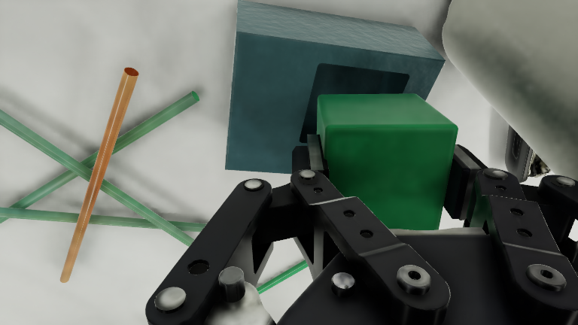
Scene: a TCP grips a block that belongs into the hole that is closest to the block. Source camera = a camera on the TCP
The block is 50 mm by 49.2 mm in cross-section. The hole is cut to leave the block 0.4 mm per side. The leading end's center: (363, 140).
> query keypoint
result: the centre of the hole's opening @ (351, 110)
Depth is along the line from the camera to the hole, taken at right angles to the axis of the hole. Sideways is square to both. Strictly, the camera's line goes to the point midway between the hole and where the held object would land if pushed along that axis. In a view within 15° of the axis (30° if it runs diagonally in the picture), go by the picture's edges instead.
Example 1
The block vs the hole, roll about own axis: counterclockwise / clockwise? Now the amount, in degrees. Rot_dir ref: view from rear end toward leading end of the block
10.2 degrees counterclockwise

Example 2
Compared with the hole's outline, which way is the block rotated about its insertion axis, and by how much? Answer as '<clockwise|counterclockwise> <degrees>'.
counterclockwise 10.2

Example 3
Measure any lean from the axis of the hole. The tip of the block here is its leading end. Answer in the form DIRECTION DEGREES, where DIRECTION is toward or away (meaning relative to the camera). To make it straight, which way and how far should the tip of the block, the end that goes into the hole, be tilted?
toward 18.0

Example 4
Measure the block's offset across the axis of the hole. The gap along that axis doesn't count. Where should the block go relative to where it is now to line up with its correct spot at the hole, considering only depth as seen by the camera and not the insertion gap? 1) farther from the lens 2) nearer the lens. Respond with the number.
2

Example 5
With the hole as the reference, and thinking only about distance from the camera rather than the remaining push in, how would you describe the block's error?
Further from the camera than the target
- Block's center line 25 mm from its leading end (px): (373, 160)
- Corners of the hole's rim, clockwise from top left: (318, 62), (411, 74), (378, 149), (298, 142)
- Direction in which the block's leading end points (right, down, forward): [0.01, -0.42, 0.91]

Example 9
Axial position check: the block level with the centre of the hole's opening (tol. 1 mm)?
No
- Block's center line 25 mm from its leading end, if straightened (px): (376, 173)
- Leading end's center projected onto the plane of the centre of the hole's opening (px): (354, 118)
